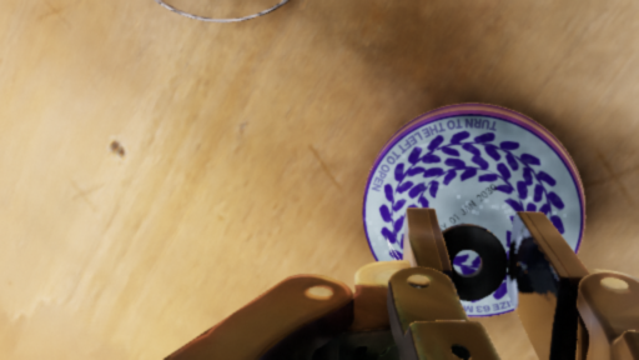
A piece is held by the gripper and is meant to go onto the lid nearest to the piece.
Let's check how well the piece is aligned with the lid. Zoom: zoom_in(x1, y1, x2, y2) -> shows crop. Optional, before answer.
zoom_in(270, 20, 610, 360)
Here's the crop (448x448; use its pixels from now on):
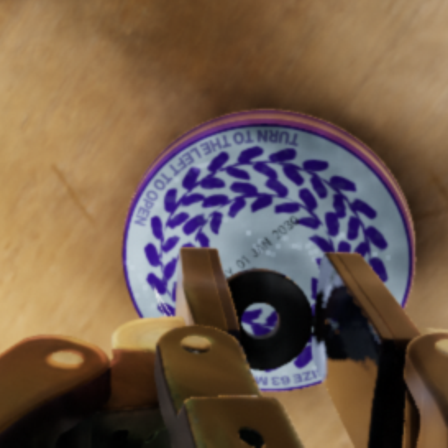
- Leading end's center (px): [258, 317]
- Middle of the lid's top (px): [261, 259]
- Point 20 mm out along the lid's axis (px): [257, 291]
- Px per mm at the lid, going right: 4.5
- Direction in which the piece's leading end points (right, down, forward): [0.05, -0.17, 0.98]
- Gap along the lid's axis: 34.5 mm
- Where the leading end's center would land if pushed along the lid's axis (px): [264, 258]
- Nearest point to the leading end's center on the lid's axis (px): [254, 319]

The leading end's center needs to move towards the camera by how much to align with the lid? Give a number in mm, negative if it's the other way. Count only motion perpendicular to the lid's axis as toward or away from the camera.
-0.4

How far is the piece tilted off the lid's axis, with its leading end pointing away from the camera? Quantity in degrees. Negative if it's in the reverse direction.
+7

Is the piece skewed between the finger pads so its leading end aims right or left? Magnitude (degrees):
Hard to tell from this view: somewhere between 4° left and 27° right. A closer look or another angle would help.
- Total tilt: 13°
